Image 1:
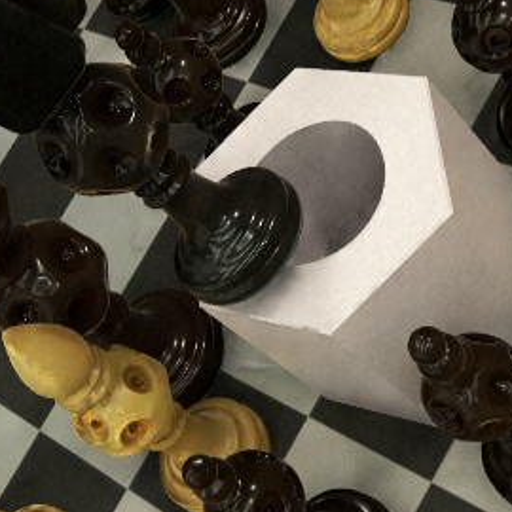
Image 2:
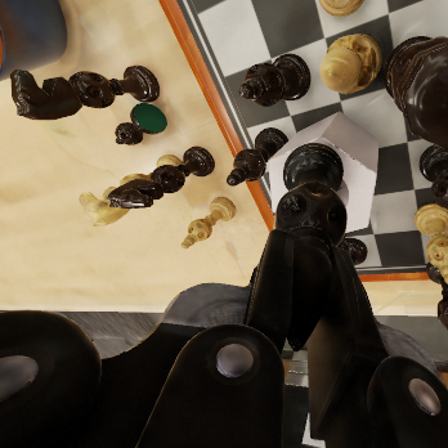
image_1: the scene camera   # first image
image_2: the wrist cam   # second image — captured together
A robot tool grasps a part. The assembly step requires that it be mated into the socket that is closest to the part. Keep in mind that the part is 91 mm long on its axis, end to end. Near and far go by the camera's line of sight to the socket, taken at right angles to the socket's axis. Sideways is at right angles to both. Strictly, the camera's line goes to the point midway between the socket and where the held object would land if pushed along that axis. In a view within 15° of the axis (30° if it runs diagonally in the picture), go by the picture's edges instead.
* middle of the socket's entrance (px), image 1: (310, 191)
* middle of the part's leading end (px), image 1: (247, 244)
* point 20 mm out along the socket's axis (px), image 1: (264, 148)
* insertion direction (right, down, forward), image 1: [0.54, 0.45, 0.71]
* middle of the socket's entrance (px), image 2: (319, 195)
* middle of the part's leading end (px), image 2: (314, 171)
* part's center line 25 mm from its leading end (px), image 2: (312, 193)
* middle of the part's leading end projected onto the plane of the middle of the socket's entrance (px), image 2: (316, 167)
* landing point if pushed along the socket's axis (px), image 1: (259, 254)
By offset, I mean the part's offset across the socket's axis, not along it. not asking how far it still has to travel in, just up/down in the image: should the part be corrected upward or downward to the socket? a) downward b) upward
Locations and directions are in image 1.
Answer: b
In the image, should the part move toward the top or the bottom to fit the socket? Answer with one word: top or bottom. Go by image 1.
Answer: top
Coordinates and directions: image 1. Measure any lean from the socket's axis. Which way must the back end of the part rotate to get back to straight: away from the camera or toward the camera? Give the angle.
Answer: Toward the camera, 12°
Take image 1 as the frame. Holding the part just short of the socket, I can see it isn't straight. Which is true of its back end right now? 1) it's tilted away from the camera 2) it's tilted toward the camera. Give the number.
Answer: 1
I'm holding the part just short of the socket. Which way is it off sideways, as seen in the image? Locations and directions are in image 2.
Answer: Left.
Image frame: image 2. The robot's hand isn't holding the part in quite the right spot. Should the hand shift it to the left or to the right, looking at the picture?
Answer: It should shift it to the right.
